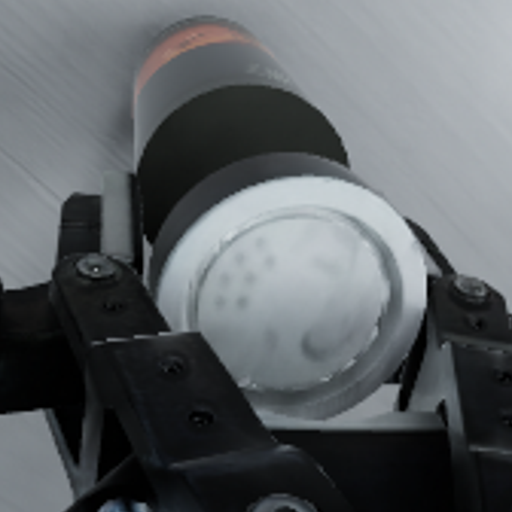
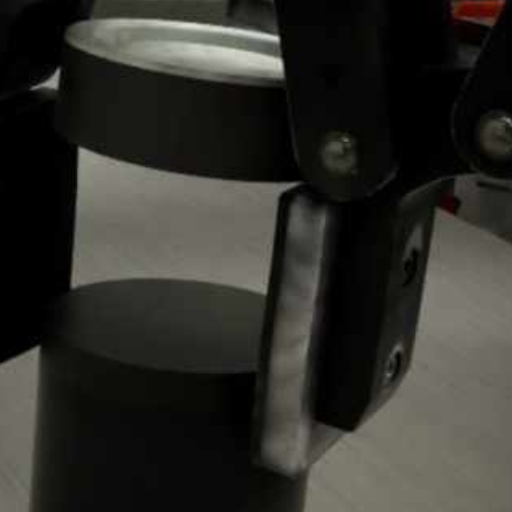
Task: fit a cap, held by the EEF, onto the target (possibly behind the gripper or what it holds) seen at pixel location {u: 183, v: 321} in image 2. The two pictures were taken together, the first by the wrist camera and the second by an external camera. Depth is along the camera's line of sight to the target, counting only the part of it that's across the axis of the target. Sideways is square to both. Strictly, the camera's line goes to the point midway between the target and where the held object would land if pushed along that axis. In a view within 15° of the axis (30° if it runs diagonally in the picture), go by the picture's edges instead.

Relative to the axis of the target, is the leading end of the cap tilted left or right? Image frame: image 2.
Left

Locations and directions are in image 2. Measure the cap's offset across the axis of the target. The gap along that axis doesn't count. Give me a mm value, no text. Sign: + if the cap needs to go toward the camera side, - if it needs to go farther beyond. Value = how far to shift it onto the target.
-4.5

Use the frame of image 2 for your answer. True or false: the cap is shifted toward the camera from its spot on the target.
True

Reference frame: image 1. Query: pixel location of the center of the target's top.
x=244, y=192

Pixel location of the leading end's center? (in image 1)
x=276, y=276

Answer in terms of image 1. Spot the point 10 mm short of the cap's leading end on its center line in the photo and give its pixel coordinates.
x=290, y=305

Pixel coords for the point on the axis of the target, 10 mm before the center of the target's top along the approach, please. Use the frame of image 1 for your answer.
x=251, y=212

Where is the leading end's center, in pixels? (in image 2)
x=202, y=142

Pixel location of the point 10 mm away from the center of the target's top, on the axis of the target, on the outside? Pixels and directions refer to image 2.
x=188, y=254

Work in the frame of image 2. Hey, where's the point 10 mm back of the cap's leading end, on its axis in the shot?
x=212, y=69

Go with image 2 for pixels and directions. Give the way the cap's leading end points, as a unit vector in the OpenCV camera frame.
[-0.12, 0.95, 0.28]

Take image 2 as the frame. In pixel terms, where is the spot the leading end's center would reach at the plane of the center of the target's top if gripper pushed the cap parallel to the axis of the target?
x=186, y=332

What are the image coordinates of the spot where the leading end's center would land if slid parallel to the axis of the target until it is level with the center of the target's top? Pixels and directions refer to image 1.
x=255, y=212
